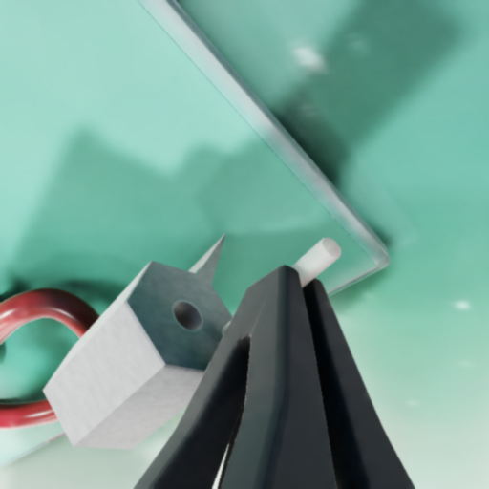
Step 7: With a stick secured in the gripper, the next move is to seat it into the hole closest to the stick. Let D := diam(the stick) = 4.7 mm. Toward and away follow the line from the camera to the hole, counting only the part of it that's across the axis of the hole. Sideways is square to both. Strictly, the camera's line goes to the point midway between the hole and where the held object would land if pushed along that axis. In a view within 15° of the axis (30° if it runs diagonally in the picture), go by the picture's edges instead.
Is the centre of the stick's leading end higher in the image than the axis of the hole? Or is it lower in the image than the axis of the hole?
lower
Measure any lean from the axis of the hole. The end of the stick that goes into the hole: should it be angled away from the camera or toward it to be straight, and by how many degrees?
Toward the camera, 9°
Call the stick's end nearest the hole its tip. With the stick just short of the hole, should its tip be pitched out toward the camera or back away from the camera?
Out toward the camera
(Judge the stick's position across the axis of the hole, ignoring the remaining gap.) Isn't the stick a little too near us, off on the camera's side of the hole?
No
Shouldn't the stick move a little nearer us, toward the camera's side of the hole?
Yes
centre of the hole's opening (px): (187, 315)
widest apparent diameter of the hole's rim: 33 px
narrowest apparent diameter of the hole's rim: 22 px
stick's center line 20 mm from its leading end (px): (278, 292)
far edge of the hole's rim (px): (196, 308)
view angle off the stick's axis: 42°
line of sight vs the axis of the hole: 49°
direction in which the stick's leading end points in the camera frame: [-0.53, 0.55, 0.64]
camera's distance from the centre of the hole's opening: 12.4 cm
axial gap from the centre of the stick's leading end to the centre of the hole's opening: 0.0024 m
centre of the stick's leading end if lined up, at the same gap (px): (193, 310)
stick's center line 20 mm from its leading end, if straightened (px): (285, 288)
